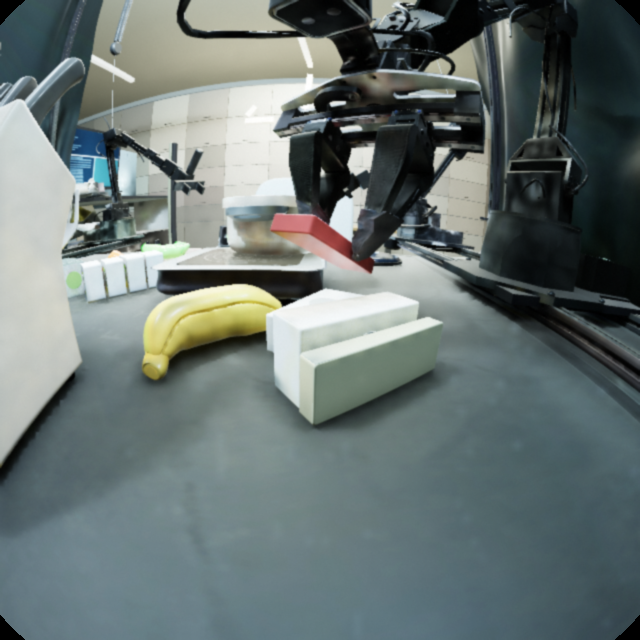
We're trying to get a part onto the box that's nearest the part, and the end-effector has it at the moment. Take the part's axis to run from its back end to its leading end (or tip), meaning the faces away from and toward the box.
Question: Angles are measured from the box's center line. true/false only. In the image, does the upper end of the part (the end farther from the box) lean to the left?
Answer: false

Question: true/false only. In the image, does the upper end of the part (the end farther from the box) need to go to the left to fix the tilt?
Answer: true

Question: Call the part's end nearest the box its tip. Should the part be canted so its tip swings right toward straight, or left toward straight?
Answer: Right

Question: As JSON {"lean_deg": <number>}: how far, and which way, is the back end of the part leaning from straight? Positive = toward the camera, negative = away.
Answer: {"lean_deg": -18}

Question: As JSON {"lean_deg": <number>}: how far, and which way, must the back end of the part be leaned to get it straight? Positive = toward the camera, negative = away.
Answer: {"lean_deg": 18}

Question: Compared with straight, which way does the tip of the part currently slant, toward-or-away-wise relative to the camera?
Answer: Toward the camera

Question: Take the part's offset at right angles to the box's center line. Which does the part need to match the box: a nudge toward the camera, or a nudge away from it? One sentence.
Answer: It needs a nudge away from the camera.
